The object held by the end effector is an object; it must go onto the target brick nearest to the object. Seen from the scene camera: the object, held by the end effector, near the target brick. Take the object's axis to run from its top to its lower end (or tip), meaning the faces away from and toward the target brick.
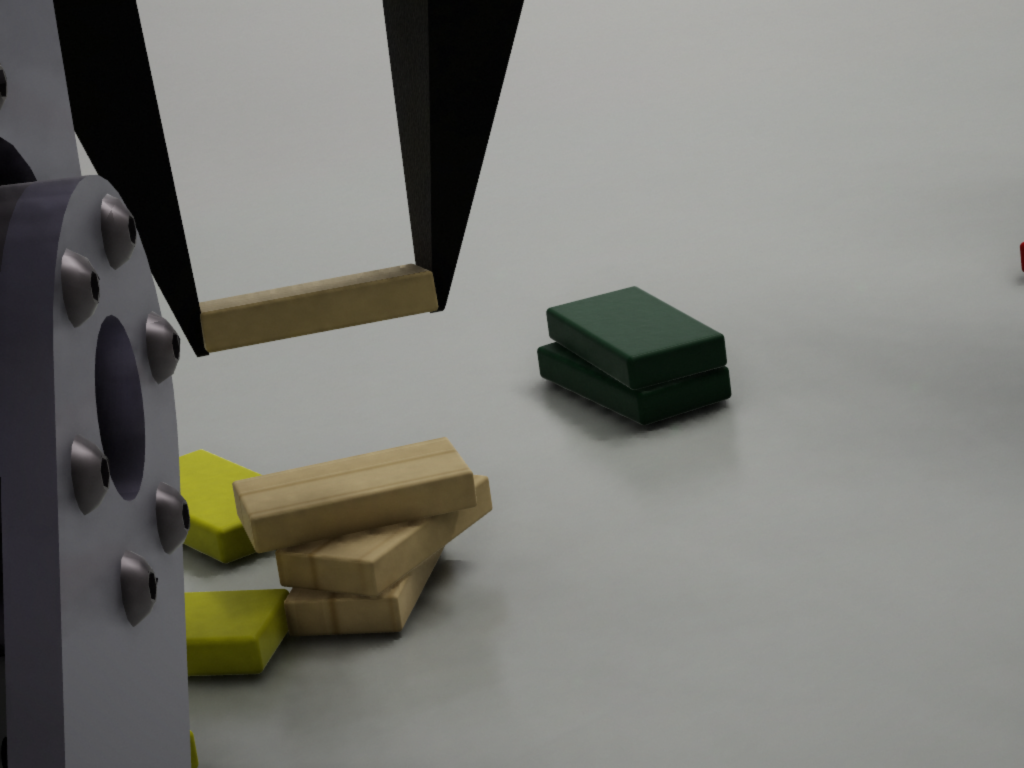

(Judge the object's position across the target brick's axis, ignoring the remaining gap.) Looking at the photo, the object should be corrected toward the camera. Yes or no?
No

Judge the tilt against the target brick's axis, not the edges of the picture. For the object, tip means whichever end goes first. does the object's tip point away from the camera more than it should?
no

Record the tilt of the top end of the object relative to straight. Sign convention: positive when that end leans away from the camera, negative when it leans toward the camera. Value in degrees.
12°

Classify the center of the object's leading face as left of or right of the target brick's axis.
Left

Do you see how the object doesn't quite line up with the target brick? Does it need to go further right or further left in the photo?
It needs to go further right.

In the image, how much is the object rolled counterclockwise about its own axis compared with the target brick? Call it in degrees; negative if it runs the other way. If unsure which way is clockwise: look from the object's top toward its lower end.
-2

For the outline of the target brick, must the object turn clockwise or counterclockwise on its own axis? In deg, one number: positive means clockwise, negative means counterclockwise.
-2

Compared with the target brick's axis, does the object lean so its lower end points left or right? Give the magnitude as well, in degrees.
Right, 1 degree

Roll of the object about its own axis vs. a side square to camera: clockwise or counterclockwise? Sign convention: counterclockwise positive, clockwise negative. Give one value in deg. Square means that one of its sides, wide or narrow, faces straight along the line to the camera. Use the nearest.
6

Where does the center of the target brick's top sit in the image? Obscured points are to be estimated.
[350, 475]

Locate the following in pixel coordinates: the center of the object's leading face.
[316, 326]

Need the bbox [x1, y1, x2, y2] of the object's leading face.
[196, 301, 439, 353]

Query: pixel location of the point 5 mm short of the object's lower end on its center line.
[311, 298]

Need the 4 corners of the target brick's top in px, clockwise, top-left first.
[229, 480], [447, 434], [474, 471], [249, 519]

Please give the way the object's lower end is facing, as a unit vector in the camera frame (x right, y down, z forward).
[0.16, 0.98, 0.13]

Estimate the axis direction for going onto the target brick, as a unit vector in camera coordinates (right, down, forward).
[0.13, 0.94, 0.33]

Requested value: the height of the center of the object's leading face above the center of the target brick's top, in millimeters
30.2 mm

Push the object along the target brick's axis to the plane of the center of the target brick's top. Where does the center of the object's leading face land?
[342, 490]

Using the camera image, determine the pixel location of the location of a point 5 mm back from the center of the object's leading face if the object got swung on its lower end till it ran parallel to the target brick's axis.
[312, 299]

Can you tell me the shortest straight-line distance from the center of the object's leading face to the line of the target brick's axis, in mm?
6.6 mm
